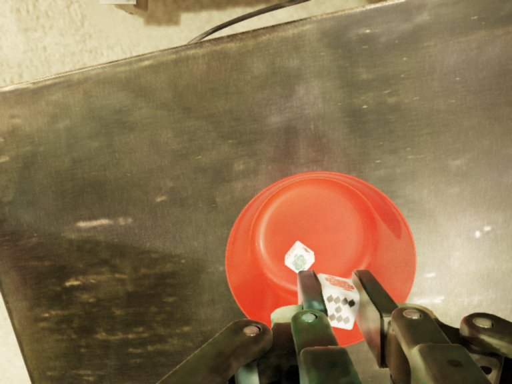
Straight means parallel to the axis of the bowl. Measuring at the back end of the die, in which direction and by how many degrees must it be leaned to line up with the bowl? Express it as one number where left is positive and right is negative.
+6°
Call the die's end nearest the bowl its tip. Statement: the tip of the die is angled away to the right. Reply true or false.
false
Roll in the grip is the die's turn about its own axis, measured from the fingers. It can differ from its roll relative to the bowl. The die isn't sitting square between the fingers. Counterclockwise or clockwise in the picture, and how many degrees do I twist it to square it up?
Counterclockwise, 14°
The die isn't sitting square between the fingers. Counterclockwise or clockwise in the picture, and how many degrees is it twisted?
Clockwise, 14°
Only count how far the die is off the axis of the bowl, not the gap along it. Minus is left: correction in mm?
-4.8 mm
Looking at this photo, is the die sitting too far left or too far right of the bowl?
It's sitting too far right.
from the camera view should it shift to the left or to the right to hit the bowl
to the left
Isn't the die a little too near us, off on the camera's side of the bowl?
Yes
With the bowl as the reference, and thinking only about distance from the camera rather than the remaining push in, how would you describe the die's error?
Closer to the camera than the target
